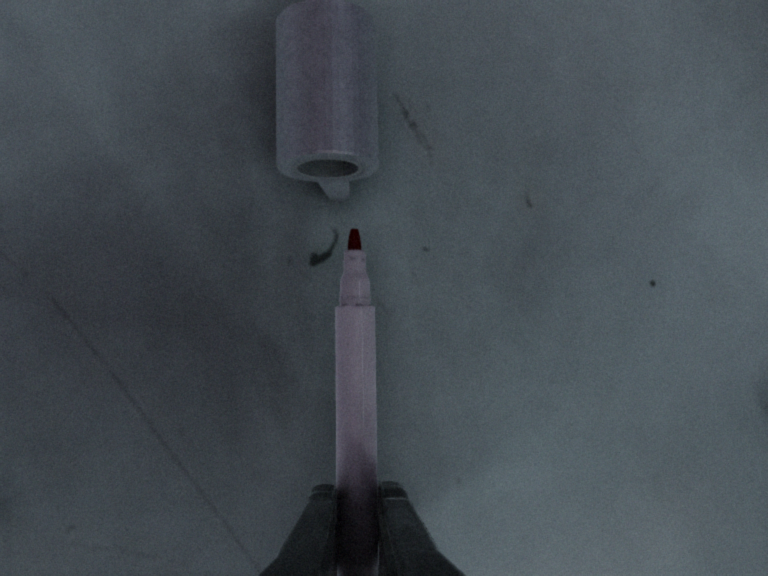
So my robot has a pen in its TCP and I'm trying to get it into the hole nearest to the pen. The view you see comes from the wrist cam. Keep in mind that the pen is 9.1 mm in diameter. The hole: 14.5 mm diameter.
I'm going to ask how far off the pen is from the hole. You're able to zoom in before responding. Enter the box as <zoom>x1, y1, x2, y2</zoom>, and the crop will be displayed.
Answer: <zoom>140, 130, 470, 460</zoom>
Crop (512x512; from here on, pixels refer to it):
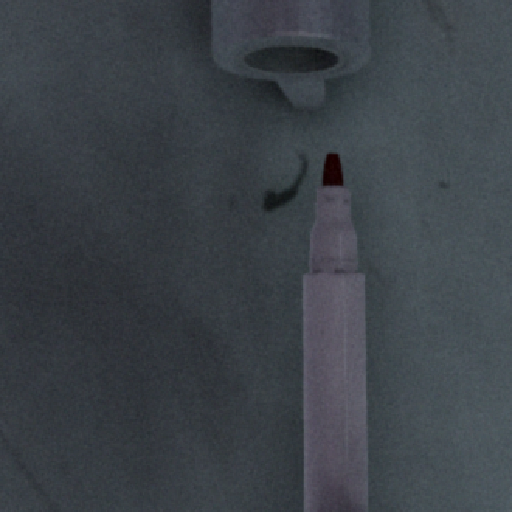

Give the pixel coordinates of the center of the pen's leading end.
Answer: [332, 153]

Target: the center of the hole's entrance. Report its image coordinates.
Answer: [291, 60]

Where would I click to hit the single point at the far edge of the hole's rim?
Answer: [292, 73]

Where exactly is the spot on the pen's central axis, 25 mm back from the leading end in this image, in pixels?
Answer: [334, 320]

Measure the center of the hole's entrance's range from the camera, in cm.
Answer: 15.5 cm

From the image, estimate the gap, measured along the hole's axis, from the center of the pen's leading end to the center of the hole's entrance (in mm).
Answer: 15.1

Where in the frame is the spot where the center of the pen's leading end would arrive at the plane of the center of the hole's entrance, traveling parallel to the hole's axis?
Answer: [330, 55]

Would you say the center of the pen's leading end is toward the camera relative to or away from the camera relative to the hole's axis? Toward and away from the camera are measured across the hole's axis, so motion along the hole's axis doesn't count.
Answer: Toward

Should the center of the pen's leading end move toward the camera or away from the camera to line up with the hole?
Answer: Away

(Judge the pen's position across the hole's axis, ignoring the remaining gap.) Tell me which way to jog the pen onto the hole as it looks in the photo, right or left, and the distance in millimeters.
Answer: Left, 6.0 millimeters

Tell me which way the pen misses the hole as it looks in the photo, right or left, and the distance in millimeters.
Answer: Right, 6.0 millimeters

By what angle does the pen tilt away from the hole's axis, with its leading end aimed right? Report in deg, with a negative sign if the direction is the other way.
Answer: 0

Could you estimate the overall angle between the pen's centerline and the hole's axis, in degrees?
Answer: 1
